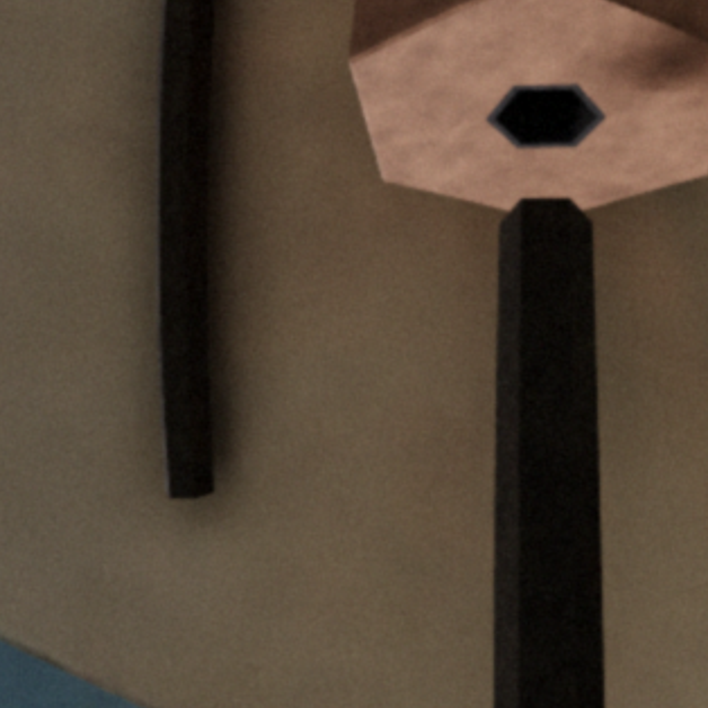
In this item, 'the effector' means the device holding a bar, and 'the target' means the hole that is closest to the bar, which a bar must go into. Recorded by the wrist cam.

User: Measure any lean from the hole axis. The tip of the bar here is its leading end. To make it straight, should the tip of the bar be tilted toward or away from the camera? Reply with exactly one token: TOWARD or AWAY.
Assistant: TOWARD
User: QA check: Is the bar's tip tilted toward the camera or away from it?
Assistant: The tip is tilted 5° away from the camera.
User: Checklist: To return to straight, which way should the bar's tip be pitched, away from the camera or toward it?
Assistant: The tip should be pitched 5° toward the camera.
